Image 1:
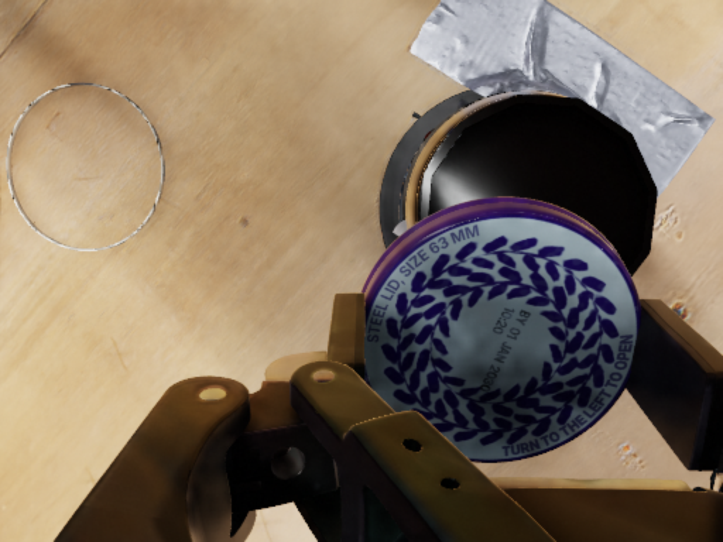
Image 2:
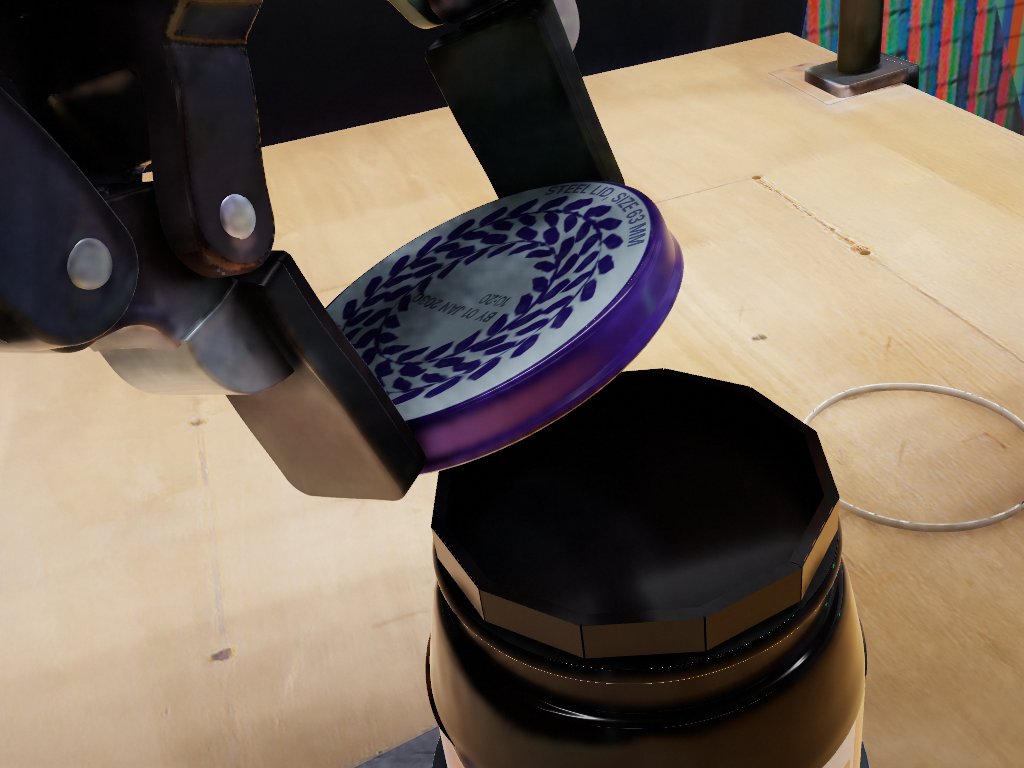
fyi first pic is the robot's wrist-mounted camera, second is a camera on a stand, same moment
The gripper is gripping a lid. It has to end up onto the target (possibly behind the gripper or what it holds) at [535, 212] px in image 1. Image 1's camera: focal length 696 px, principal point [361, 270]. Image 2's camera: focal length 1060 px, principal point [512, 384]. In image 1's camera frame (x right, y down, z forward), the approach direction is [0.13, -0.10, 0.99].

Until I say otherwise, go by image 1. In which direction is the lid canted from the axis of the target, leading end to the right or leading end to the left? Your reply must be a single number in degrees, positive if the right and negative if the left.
-7
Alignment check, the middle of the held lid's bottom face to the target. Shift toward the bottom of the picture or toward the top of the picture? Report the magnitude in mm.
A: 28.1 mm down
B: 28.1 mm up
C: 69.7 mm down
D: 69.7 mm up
B
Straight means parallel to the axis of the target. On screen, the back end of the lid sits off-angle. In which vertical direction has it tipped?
Down
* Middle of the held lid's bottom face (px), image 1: [493, 331]
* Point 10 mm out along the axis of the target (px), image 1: [540, 213]
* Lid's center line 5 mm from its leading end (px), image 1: [497, 340]
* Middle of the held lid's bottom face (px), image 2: [484, 334]
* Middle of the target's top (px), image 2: [628, 477]
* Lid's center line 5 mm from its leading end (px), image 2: [471, 309]
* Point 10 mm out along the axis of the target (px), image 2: [624, 422]
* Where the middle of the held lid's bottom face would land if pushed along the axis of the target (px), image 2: [495, 405]
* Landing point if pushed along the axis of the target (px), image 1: [490, 321]
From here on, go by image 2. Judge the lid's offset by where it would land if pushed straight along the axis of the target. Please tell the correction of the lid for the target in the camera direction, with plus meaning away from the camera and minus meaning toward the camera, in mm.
-23.1 mm
